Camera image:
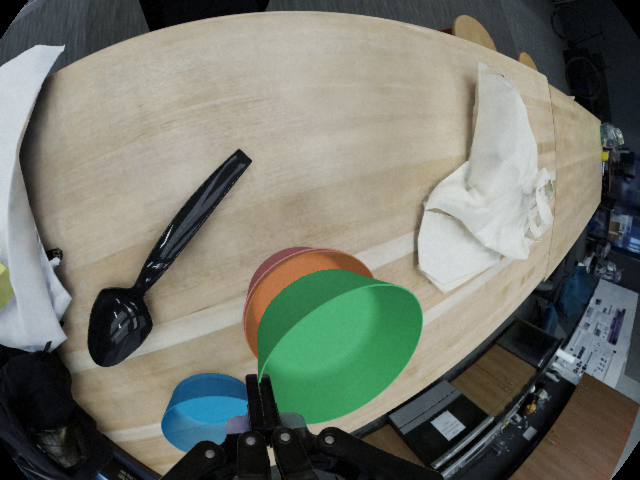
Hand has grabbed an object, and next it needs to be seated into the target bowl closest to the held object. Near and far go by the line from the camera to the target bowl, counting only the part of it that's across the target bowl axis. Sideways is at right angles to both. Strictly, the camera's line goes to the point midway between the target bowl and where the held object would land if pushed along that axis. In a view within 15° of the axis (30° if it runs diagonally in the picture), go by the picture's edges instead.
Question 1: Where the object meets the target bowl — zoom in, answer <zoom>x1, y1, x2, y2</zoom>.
<zoom>120, 170, 390, 440</zoom>
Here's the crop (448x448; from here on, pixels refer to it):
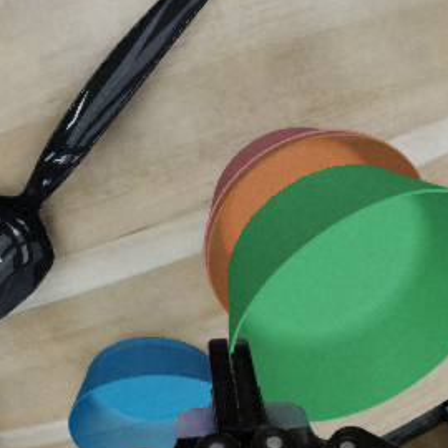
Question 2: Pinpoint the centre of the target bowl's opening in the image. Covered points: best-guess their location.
[328, 249]
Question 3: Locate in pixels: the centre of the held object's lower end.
[330, 258]
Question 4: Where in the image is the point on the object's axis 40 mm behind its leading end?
[375, 315]
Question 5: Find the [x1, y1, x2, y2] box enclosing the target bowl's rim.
[209, 136, 426, 338]
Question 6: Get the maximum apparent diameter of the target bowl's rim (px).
233 px
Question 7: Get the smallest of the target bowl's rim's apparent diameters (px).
184 px
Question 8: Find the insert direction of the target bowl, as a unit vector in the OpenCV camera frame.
[-0.40, -0.24, 0.89]
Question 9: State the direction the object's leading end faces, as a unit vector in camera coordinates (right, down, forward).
[-0.44, -0.32, 0.84]
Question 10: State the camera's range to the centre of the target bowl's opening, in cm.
21.6 cm
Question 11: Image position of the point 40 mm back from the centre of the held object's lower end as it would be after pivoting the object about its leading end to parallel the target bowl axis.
[371, 310]
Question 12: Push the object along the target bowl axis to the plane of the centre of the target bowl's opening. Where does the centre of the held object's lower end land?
[317, 242]
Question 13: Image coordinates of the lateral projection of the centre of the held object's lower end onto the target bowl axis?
[340, 265]
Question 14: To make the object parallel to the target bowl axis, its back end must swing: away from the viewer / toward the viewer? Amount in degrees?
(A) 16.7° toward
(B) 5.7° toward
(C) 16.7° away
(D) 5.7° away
B
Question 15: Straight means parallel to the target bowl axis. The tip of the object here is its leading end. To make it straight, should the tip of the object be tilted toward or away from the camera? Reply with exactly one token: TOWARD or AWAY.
AWAY
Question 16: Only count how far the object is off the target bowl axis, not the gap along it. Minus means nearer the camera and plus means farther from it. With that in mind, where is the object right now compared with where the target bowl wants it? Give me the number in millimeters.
-7.4 mm
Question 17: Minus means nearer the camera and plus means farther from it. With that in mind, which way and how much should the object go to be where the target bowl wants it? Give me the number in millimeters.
+7.4 mm
